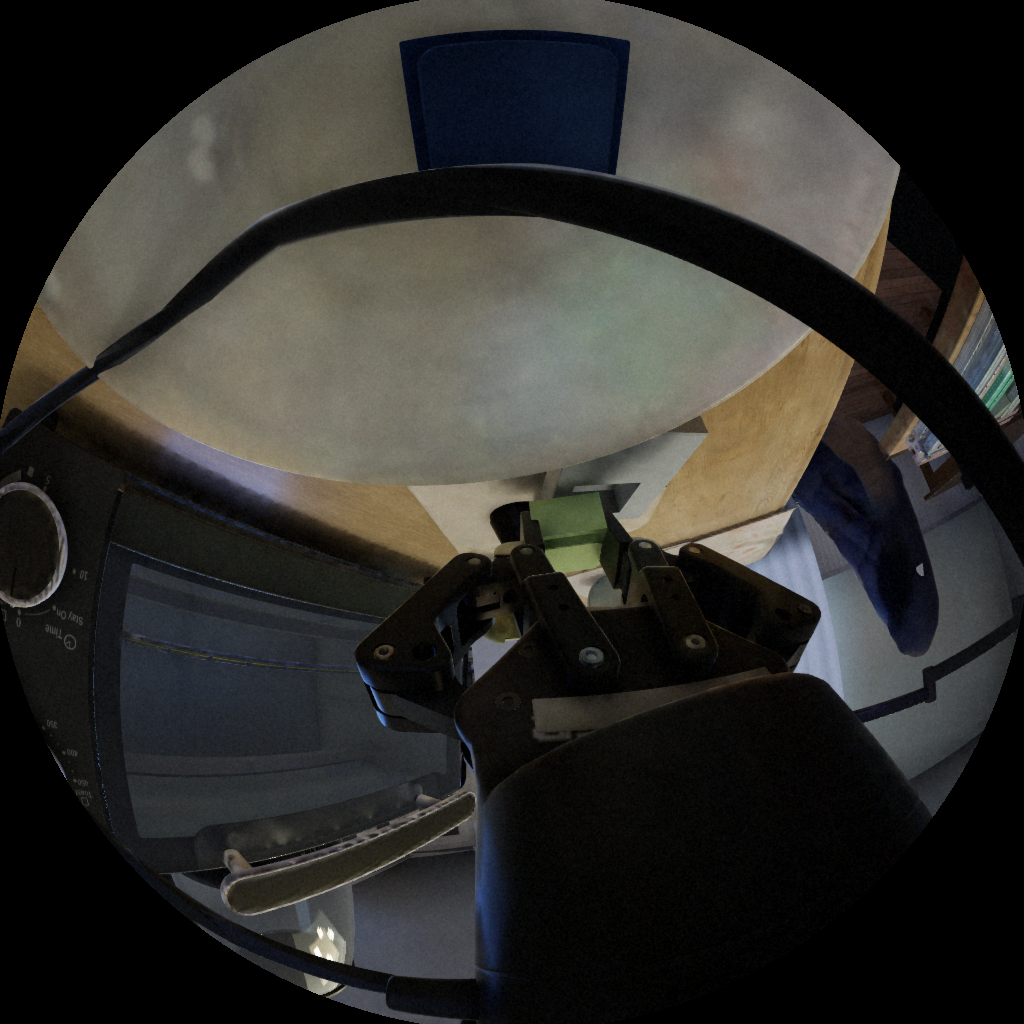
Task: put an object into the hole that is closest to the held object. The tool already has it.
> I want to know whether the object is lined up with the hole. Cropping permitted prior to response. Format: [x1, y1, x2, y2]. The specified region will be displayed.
[380, 360, 670, 650]
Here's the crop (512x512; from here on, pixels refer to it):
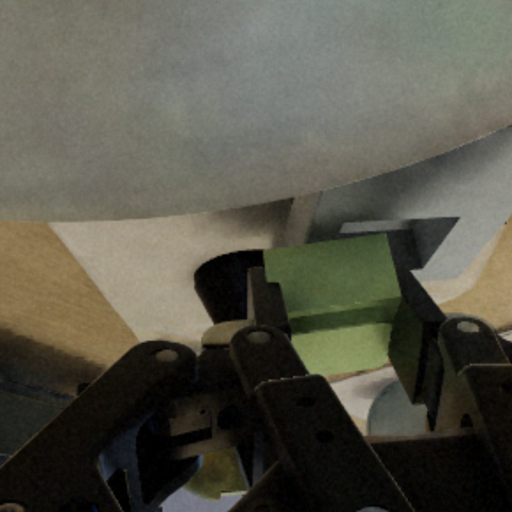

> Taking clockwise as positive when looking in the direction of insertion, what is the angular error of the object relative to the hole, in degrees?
-10°

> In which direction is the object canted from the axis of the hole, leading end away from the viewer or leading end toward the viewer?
Away

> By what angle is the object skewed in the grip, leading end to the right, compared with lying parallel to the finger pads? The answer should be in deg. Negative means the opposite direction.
-1

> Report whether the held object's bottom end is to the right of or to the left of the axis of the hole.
Left

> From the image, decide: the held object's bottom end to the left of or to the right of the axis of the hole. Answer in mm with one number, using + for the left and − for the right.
18.4

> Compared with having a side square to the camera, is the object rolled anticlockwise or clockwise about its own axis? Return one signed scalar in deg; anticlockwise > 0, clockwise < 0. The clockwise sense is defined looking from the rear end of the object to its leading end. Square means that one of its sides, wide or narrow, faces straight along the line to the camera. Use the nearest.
-5

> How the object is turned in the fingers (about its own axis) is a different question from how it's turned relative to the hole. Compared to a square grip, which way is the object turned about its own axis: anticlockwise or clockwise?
Anticlockwise

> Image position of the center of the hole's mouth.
(387, 248)

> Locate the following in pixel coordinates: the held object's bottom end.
(325, 275)

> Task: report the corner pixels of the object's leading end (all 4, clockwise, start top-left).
(262, 249), (385, 232), (379, 297), (273, 311)

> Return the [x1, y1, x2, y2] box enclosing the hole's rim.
[320, 216, 461, 277]

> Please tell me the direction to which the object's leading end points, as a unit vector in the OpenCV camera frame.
[-0.07, -0.82, 0.57]

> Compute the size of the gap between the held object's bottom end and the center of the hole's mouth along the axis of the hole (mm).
6.1 mm

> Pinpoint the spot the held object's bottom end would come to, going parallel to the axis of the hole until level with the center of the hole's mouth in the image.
(322, 255)

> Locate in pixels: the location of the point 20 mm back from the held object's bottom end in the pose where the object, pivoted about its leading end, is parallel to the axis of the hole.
(337, 344)
